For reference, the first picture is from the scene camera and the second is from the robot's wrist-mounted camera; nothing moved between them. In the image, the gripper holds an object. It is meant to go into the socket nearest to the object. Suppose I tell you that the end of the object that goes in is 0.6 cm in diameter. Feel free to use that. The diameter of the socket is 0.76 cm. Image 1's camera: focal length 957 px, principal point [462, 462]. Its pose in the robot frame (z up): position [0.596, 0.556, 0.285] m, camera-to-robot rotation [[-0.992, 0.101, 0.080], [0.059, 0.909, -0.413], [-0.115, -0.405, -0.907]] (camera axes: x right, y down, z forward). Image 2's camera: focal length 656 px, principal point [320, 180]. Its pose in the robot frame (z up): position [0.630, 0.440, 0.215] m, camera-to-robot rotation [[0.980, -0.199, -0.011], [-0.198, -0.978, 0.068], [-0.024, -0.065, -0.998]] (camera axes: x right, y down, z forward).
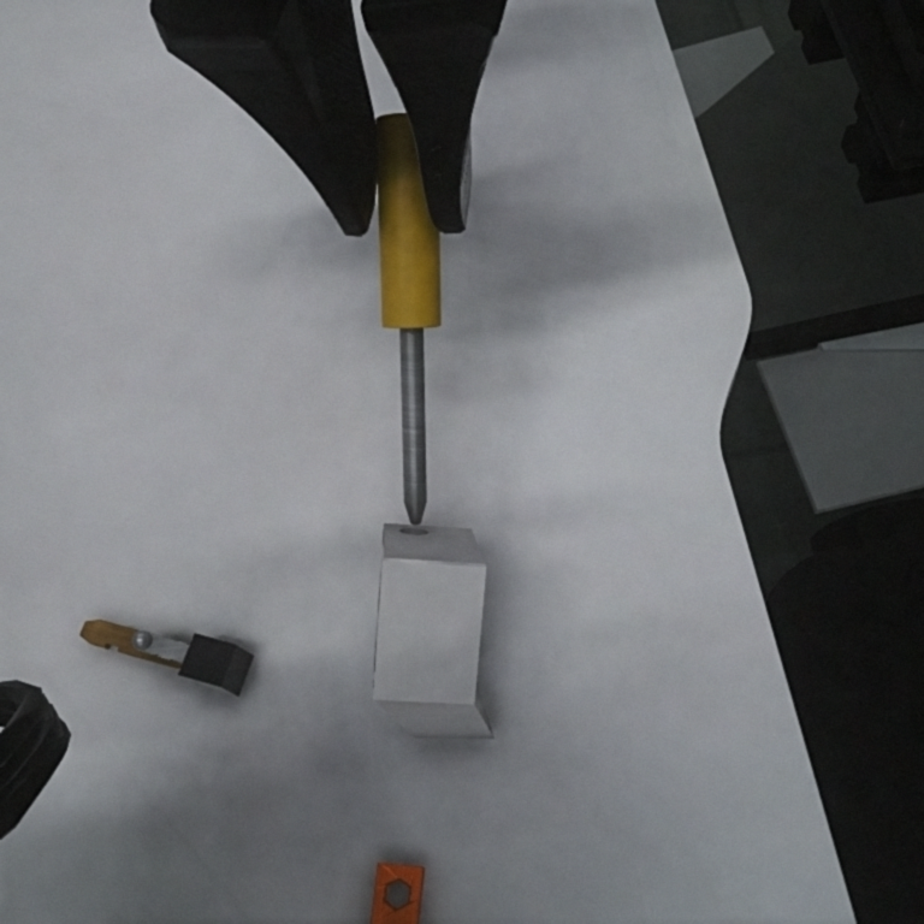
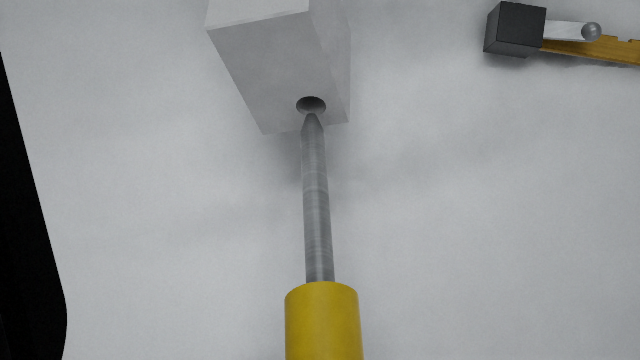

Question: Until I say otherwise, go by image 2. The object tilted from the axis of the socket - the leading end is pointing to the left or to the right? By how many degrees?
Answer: 5° left

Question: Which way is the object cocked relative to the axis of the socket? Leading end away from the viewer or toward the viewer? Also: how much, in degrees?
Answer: 4° away

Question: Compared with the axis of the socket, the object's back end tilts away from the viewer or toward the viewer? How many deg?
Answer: 4° toward

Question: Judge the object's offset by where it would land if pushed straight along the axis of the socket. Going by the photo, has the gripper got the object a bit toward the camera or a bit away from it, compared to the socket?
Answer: A bit away from the camera, 1.6 mm.

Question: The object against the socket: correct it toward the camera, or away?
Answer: toward the camera
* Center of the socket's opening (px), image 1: [414, 531]
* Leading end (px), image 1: [415, 523]
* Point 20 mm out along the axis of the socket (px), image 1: [420, 455]
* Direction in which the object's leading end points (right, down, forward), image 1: [0.01, 0.98, 0.18]
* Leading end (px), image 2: [311, 115]
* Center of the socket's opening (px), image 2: [311, 106]
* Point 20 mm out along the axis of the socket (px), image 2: [307, 171]
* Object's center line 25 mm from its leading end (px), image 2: [315, 195]
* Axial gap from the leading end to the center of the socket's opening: 1.7 mm
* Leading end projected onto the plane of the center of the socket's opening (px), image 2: [311, 110]
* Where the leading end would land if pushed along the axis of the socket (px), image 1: [415, 530]

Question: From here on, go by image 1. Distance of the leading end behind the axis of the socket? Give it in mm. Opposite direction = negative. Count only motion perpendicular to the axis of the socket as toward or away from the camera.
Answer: 1.6

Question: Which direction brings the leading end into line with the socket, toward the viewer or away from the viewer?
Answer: Toward
